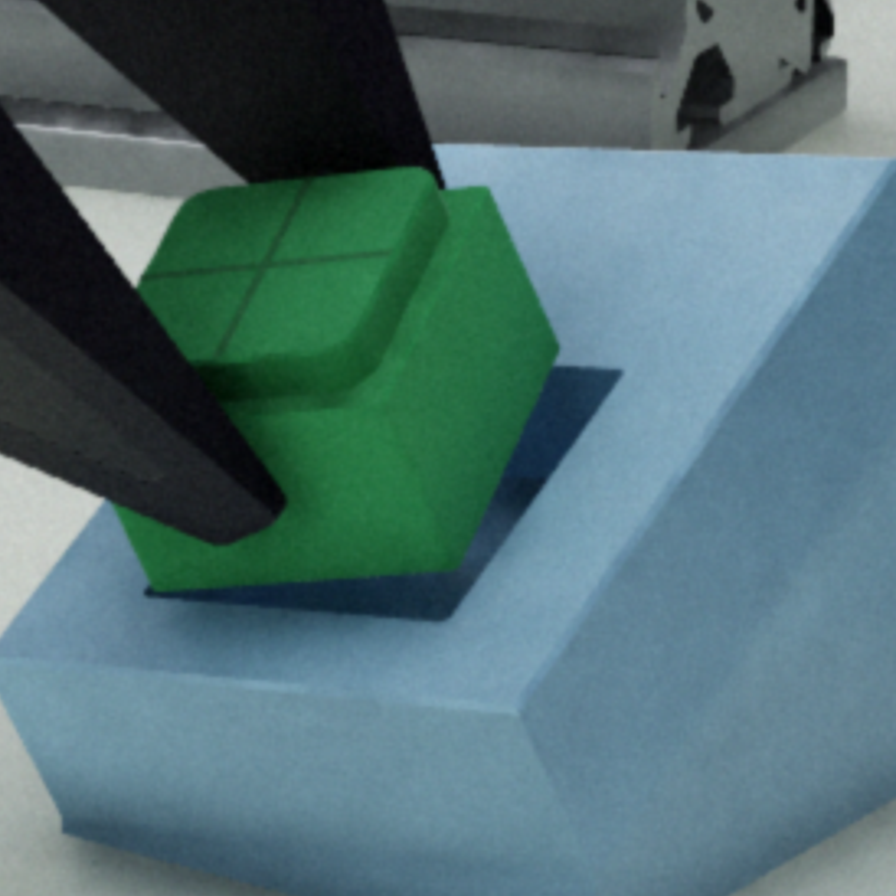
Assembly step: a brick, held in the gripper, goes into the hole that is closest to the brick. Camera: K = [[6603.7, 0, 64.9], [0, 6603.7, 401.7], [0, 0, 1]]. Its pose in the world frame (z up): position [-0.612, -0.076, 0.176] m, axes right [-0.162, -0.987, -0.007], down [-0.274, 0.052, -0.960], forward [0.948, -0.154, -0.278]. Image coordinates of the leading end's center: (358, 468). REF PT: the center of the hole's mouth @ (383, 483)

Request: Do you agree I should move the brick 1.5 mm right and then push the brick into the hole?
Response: Not yet. Roll the brick 11° clockwise, as seen from its tail end. Then make that move, and push it straight in.
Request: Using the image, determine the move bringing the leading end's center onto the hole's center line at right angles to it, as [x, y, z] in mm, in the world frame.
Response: [-1.0, -1.4, 0.4]
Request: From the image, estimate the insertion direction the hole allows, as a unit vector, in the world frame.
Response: [0.23, -0.42, -0.88]
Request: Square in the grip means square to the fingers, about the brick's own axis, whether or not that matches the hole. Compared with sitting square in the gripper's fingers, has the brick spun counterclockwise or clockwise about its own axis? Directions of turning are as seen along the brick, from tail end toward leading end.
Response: Counterclockwise
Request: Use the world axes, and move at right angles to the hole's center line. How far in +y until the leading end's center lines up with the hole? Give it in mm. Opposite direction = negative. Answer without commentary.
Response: -1.4
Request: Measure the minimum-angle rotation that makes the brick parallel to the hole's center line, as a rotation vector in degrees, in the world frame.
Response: [0, 0, 0]
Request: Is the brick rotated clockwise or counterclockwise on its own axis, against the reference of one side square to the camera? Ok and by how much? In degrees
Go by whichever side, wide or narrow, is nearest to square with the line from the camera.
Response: Clockwise, 34°
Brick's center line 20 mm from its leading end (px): (279, 300)
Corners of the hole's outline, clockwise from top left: (323, 352), (626, 369), (446, 622), (140, 596)
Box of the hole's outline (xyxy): [140, 352, 626, 622]
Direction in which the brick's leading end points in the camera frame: [0.38, 0.76, 0.52]
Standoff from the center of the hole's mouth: 2.0 mm
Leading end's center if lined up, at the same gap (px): (375, 466)
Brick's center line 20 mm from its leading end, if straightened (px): (278, 300)
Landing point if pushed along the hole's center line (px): (365, 484)
